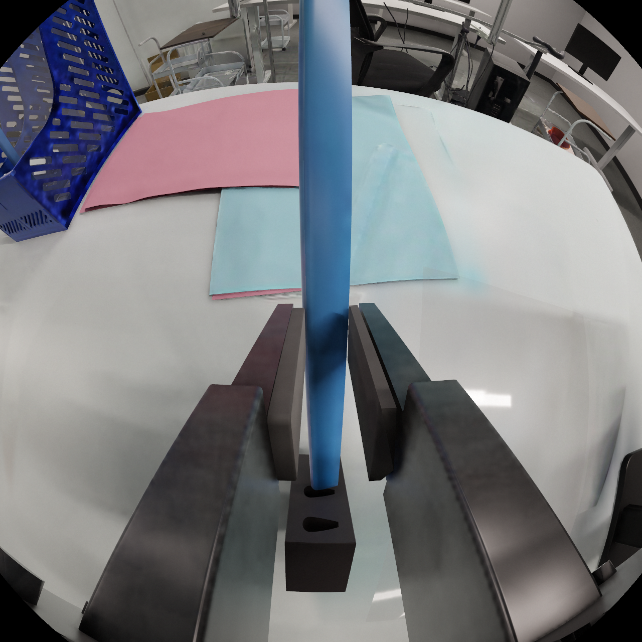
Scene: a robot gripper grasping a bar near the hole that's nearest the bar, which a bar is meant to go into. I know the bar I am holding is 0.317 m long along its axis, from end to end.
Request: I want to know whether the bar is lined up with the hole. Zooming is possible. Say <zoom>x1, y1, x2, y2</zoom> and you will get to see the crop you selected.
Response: <zoom>270, 420, 380, 530</zoom>
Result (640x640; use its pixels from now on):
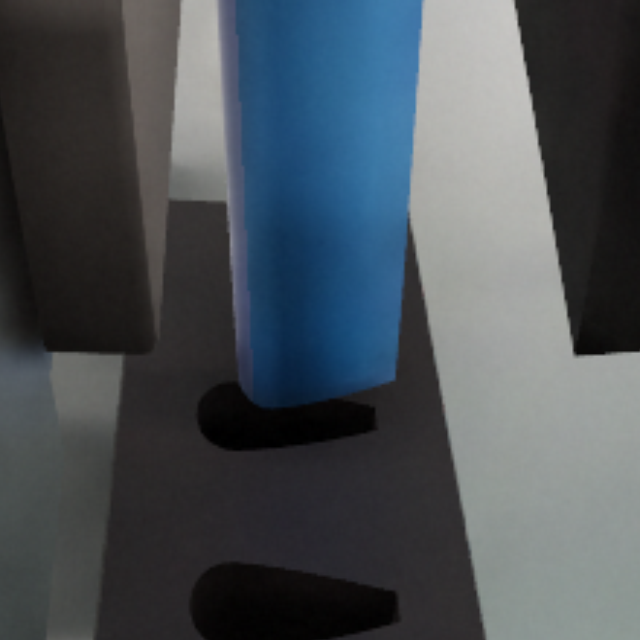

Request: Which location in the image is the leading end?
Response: (316, 369)

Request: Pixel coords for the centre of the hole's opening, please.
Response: (286, 417)

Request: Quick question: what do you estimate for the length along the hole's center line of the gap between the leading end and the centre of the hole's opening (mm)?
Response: 4.2

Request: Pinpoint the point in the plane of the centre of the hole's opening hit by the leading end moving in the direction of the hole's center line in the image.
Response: (313, 407)

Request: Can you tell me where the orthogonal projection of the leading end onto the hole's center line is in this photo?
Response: (289, 379)

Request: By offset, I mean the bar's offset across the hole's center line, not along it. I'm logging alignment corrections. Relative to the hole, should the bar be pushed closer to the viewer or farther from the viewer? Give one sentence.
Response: It should be pushed closer to the viewer.

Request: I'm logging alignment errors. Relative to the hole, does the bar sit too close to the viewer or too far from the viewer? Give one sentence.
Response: It sits too far from the viewer.

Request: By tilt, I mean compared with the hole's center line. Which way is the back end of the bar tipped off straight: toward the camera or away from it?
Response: The back end is tipped toward the camera.

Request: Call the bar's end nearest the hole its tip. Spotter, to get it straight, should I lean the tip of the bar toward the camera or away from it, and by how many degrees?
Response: Toward the camera, 22°

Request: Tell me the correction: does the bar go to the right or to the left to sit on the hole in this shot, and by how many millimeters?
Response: To the left, 2.2 millimeters

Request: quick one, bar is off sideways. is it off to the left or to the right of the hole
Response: to the right

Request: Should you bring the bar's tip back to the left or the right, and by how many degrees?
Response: The left, 2°

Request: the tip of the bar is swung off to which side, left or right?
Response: right

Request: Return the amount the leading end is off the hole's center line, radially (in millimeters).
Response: 2.8
